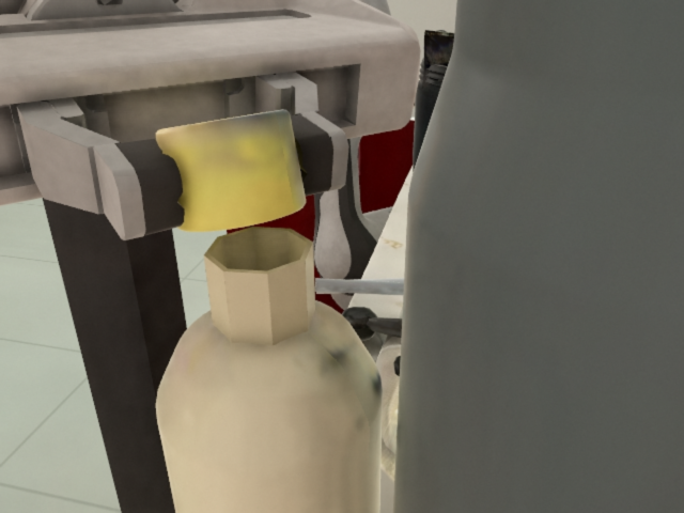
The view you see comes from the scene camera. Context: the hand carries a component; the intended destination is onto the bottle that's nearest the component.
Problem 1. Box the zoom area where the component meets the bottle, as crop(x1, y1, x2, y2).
crop(90, 110, 360, 380)
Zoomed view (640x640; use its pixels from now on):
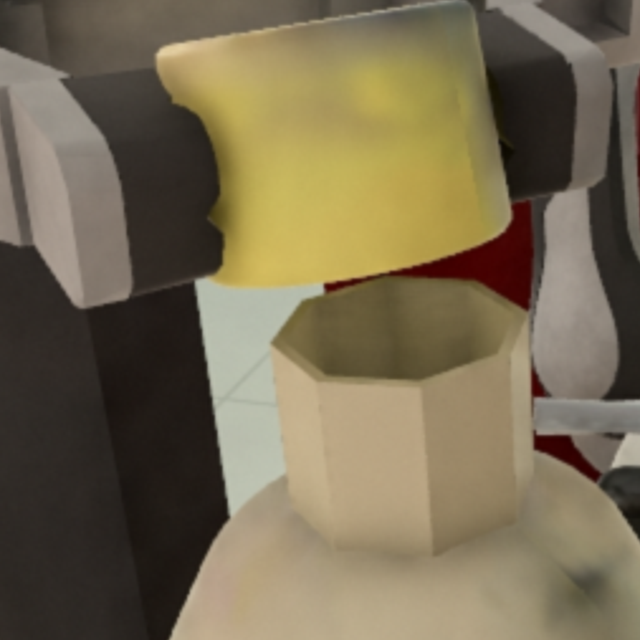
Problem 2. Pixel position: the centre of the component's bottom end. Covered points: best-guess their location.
[361, 251]
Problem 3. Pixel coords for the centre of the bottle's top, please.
[402, 327]
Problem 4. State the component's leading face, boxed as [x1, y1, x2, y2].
[206, 217, 512, 292]
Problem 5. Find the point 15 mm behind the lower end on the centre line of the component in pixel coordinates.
[334, 115]
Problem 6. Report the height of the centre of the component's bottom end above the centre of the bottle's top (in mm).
7.5
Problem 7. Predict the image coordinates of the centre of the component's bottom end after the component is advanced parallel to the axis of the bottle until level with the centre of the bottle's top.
[367, 313]
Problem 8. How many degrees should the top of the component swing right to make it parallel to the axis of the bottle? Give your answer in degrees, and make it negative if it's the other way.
6
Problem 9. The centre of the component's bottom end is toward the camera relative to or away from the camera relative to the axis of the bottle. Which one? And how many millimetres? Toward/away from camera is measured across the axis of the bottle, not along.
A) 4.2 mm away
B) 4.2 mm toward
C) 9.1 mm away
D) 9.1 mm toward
A
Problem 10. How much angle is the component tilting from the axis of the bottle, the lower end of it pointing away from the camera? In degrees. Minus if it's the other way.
-14
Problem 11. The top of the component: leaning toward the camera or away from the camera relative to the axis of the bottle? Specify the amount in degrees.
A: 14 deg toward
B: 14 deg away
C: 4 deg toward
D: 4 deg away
B
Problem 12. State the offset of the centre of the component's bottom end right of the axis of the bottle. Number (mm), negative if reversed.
-3.7
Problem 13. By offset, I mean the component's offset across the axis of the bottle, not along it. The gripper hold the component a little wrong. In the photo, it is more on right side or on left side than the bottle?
Left side
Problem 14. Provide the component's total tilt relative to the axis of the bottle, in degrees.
15
